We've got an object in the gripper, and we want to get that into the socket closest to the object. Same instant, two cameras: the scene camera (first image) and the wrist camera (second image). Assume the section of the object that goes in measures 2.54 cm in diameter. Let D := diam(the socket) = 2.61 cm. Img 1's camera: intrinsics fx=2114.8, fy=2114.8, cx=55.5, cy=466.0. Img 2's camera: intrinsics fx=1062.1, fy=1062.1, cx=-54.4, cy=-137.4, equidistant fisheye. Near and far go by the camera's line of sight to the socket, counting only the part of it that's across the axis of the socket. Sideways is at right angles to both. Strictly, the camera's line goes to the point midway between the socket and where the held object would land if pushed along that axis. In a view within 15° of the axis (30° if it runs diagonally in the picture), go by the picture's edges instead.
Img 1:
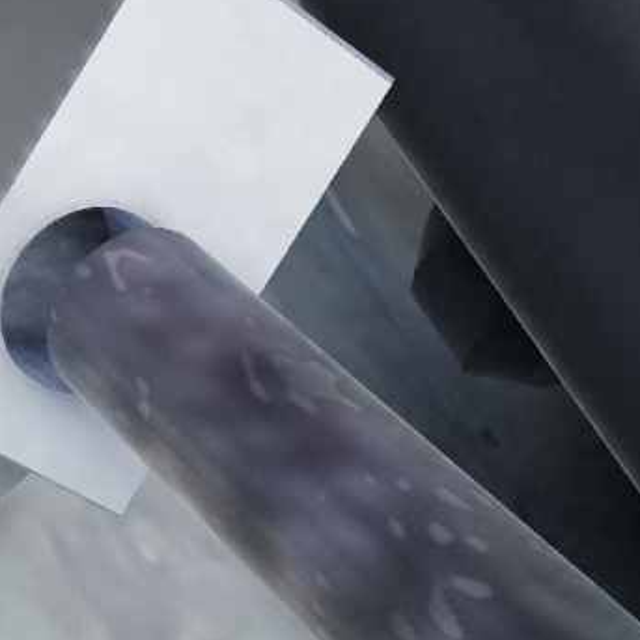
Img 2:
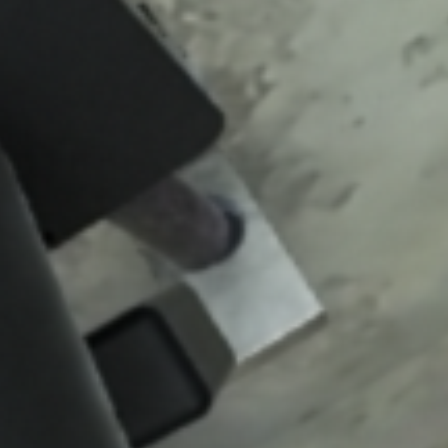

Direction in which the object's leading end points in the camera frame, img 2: [0.55, 0.57, 0.61]
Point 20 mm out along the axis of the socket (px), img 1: [160, 351]
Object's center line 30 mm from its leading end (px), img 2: [161, 210]

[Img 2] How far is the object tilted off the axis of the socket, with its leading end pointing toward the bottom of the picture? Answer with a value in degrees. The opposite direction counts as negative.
3
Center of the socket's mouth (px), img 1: [89, 301]
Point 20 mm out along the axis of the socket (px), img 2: [194, 211]
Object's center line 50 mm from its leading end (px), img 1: [339, 510]
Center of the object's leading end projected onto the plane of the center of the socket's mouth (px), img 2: [197, 240]
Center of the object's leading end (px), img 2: [195, 238]
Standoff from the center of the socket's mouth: 2.4 mm

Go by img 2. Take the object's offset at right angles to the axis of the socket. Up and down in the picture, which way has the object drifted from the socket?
Down

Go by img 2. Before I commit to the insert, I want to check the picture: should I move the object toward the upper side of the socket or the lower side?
Move it toward the upper side in the picture.
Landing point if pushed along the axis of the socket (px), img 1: [120, 305]
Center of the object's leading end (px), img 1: [128, 311]

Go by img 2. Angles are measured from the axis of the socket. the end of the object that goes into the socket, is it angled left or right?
right

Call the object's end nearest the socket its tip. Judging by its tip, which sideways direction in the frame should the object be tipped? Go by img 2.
Left
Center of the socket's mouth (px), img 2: [206, 229]

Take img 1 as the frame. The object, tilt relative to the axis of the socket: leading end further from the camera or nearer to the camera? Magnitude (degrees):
Nearer, 8 degrees

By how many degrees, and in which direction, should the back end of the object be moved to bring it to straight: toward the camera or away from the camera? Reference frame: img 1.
8°, toward the camera
